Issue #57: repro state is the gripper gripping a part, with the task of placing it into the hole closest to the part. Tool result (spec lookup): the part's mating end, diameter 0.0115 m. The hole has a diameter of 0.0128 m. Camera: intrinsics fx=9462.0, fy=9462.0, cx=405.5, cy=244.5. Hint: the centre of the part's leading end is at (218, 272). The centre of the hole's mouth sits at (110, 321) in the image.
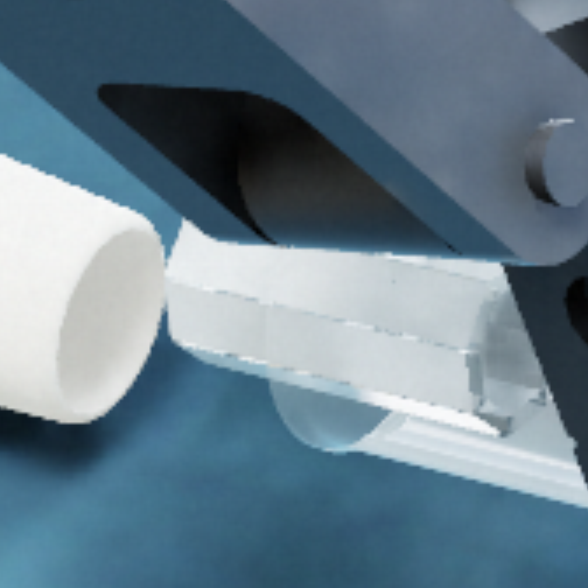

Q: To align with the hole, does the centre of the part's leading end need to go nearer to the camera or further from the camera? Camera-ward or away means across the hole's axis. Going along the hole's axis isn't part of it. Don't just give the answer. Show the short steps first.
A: Leading end at (218, 272), hole at (110, 321)
Gap along the axis ≈ 4.6 mm
Pushed straight in, it lands at (160, 252)
Its miss has a component of 24.9 px further from the camera
Scale that way ≈ 7.11 px/mm
Offset = 24.9 / 7.11 = 3.5 mm
=> Nearer

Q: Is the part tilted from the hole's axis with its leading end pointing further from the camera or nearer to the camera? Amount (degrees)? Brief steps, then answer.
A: If it were straight, the part would be seen about 62° from end-on
It's seen about 55° from end-on
Its rear end leans 62 - 55 = 7° nearer to the camera, so its leading end points further from the camera
=> 7 degrees further

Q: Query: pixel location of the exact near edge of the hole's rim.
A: (65, 306)

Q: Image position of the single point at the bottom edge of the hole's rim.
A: (78, 414)

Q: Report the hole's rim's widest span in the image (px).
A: 193

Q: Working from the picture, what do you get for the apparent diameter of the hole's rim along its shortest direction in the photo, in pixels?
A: 91

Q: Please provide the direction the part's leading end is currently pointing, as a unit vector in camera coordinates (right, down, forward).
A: [-0.81, -0.19, 0.55]

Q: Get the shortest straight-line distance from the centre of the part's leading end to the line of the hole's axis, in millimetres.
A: 6.4
